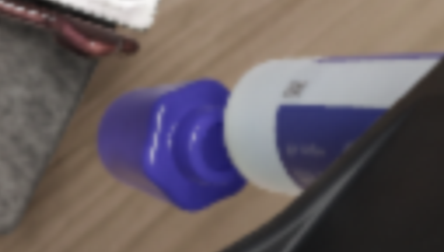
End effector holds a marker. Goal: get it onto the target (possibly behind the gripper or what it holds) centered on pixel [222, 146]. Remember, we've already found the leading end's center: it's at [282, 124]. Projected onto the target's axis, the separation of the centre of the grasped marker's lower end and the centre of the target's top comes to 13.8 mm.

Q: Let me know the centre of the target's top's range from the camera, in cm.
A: 17.7 cm
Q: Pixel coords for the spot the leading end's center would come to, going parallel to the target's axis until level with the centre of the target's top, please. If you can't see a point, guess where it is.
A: [233, 121]
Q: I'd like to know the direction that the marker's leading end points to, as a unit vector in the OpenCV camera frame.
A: [-0.41, 0.18, 0.89]
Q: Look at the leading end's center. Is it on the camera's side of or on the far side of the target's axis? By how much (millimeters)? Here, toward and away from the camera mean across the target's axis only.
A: 1.4 mm to the far side
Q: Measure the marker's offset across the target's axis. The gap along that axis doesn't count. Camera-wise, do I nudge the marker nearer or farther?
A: nearer
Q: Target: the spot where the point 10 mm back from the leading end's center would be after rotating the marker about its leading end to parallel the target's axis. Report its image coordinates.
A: [321, 127]
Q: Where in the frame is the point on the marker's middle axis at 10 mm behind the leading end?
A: [315, 127]
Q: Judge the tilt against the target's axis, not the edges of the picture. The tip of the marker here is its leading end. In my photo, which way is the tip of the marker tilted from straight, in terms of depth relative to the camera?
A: Away from the camera
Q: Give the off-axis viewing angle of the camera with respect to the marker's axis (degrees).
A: 26
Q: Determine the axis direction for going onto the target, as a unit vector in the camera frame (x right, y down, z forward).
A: [-0.49, 0.16, 0.86]
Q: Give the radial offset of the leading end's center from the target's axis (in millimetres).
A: 4.0
